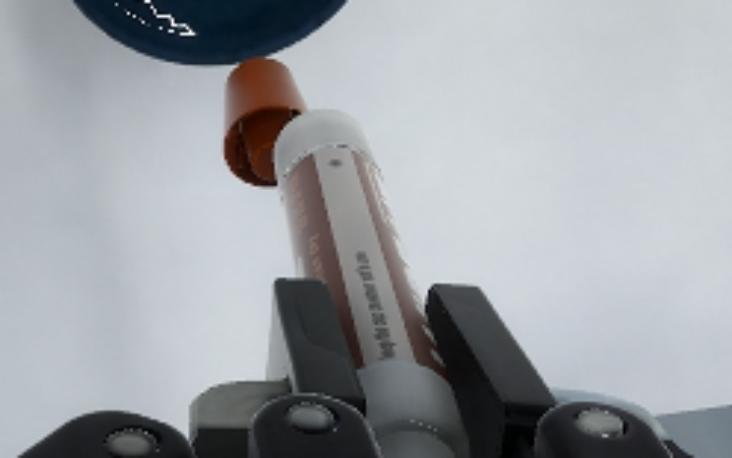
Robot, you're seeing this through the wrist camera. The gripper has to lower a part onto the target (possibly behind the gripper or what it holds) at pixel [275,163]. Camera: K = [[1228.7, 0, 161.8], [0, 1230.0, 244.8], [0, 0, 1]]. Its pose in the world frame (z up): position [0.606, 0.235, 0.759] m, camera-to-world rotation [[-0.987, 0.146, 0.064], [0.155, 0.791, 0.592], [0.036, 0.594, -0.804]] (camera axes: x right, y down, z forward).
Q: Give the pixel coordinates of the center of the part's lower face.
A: [321, 152]
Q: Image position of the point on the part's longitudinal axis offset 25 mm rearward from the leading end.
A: [337, 215]
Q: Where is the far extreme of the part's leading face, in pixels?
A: [330, 194]
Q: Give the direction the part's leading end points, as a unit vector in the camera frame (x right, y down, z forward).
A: [0.01, -0.48, 0.88]
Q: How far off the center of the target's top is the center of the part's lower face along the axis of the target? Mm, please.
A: 2.4 mm
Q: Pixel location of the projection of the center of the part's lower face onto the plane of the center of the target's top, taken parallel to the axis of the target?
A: [319, 146]
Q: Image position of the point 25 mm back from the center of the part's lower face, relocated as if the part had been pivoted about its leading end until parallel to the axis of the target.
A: [342, 232]
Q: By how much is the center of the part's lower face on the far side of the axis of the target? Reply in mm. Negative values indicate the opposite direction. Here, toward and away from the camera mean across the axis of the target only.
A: -1.5
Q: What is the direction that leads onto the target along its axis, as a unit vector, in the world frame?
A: [0.00, 0.00, -1.00]
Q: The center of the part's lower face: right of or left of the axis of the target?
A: Right
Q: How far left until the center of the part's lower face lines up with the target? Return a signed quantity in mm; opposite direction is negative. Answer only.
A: 8.8
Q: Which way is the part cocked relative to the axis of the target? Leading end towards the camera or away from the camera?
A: Away
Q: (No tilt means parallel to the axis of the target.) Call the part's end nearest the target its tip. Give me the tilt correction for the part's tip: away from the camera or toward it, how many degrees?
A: Toward the camera, 8°
